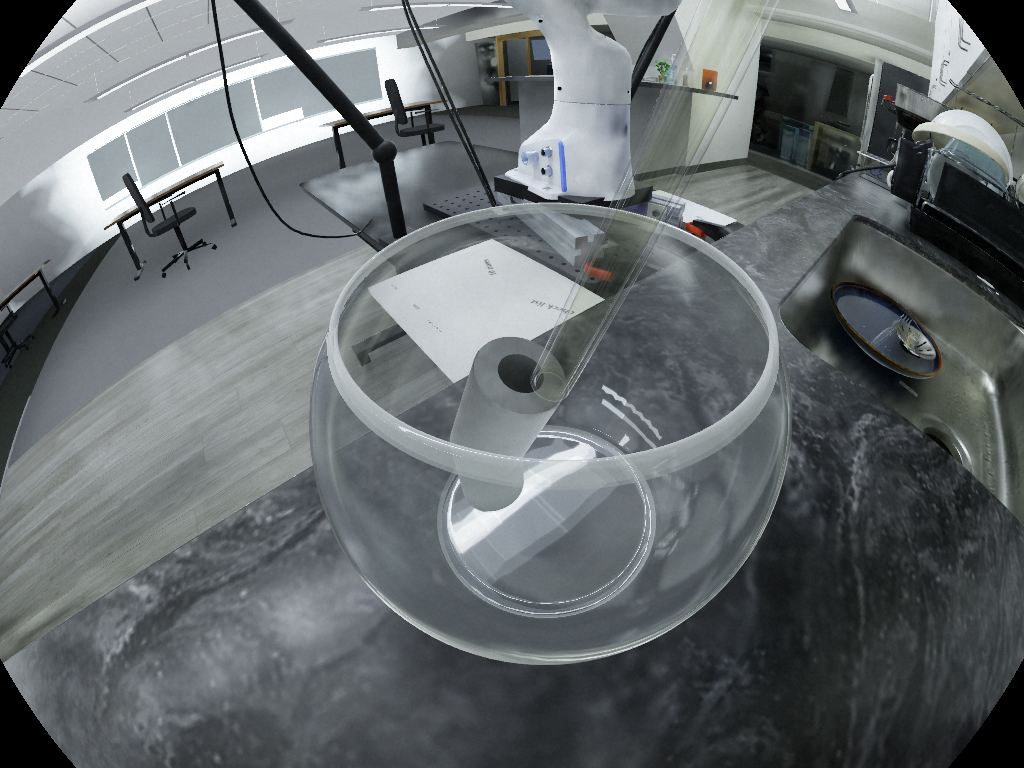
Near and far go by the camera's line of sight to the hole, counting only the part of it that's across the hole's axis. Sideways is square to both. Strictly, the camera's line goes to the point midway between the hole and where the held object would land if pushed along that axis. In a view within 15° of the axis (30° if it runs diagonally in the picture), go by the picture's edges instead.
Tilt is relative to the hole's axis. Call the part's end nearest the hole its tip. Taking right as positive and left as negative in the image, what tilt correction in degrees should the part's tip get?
-2°
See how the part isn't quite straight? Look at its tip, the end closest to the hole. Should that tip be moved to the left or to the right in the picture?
Left
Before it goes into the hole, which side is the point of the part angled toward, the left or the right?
It's angled toward the right.
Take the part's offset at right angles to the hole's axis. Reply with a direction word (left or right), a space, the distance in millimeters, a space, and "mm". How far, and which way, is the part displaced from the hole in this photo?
right 7.8 mm
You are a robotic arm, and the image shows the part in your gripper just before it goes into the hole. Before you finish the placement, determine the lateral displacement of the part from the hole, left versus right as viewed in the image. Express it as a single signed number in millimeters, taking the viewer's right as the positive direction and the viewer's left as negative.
+7.8 mm
